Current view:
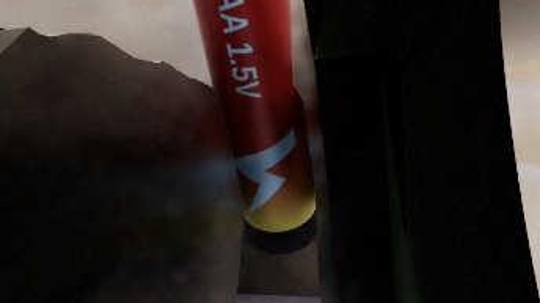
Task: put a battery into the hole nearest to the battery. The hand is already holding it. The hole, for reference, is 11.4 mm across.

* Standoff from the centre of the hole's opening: 6 mm
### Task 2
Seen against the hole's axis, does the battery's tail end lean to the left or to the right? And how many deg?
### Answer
Left, 8 degrees
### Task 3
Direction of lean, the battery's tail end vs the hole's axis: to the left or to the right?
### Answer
Left
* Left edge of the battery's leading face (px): x=242, y=207
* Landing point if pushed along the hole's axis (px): x=278, y=231
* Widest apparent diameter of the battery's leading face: 76 px
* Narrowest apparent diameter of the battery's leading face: 56 px
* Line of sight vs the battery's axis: 42 degrees
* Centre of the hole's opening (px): x=278, y=221
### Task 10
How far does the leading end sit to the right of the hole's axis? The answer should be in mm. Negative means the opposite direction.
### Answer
0
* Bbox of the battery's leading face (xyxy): [241, 178, 317, 235]
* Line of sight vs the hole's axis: 38 degrees
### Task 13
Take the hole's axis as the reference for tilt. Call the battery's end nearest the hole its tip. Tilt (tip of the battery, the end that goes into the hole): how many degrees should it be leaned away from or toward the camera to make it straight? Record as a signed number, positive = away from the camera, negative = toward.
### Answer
2°
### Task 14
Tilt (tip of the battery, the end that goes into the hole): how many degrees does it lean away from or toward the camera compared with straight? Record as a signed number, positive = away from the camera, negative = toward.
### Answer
-2°
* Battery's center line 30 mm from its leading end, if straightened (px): x=286, y=21
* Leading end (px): x=279, y=205
